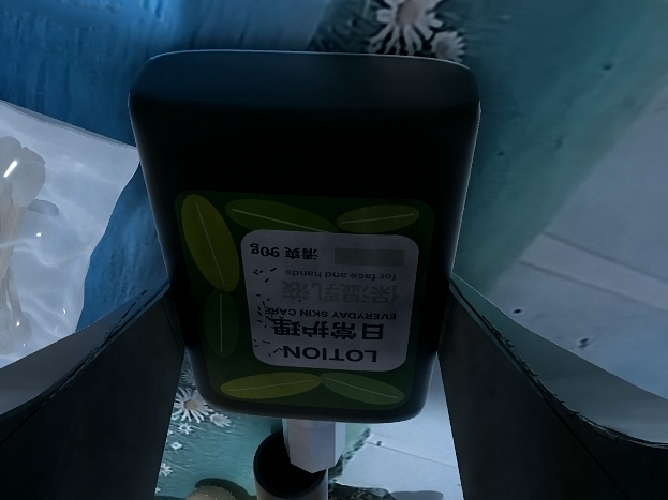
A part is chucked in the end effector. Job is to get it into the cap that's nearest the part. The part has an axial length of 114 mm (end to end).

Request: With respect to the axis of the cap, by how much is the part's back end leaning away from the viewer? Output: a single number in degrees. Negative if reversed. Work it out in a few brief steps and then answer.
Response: If it were straight, the part would be seen about 30° from end-on
It's seen about 29° from end-on
Its back end leans 30 - 29 = 1° toward the viewer, so its leading end points away from the viewer
Answer: -1
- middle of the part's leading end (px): [314, 443]
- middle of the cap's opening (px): [290, 462]
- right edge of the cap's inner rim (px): [322, 459]
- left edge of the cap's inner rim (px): [257, 464]
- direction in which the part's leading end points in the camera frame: [0.01, 0.77, 0.64]
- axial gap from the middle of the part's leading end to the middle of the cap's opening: 9.4 mm
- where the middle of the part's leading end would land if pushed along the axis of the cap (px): [315, 461]
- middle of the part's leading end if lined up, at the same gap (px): [288, 444]
